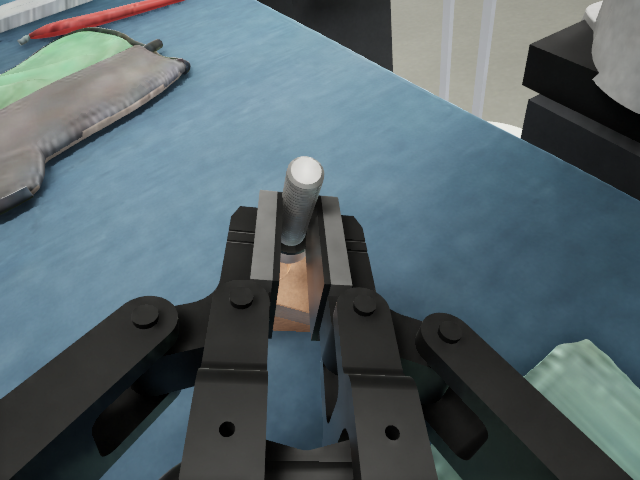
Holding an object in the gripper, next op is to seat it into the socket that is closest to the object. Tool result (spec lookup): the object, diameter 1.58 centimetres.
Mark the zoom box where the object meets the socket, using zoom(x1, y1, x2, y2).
zoom(210, 140, 370, 300)
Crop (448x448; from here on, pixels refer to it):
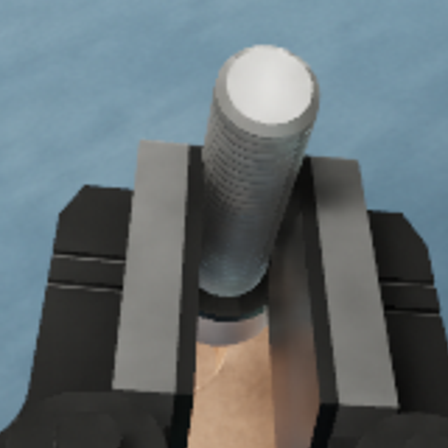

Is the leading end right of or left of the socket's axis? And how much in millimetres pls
right, 3.8 mm

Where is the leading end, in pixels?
(217, 289)

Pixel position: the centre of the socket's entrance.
(168, 337)

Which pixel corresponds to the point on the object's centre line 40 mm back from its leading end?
(256, 136)

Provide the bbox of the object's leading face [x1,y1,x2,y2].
[154, 232, 280, 348]

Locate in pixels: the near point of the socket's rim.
(146, 392)

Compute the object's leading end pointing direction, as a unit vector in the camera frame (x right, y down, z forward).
[-0.16, 0.38, 0.91]

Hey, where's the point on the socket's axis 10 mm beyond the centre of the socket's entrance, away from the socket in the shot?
(176, 313)

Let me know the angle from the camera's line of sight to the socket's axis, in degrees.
20 deg

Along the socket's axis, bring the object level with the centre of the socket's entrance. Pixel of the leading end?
(195, 342)

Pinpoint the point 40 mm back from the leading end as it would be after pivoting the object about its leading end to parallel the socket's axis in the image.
(279, 142)
